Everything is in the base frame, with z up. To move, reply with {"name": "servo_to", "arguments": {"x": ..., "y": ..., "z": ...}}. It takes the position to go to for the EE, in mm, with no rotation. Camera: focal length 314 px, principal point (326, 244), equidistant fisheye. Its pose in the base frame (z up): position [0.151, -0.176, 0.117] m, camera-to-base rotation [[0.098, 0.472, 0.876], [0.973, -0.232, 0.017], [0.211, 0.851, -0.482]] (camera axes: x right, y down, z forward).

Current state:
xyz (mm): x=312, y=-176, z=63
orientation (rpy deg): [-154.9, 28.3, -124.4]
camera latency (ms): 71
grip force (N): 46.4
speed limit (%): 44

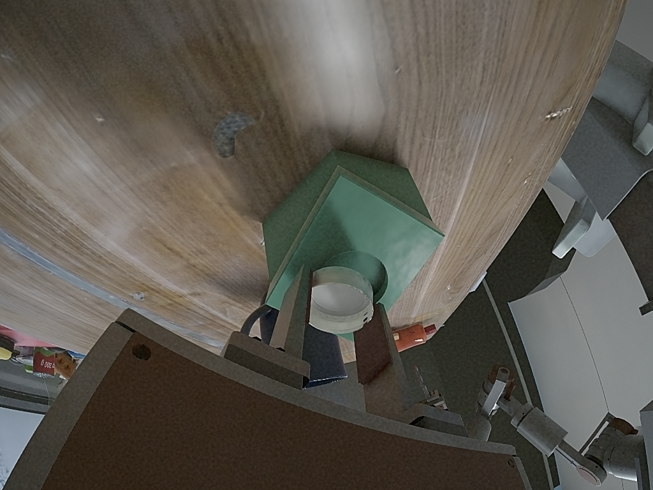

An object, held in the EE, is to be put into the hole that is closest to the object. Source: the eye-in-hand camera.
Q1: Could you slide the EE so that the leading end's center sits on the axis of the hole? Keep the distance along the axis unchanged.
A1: {"name": "servo_to", "arguments": {"x": 312, "y": -168, "z": 65}}
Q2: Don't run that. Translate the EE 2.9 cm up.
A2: {"name": "servo_to", "arguments": {"x": 312, "y": -176, "z": 92}}
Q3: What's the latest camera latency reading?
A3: 71 ms
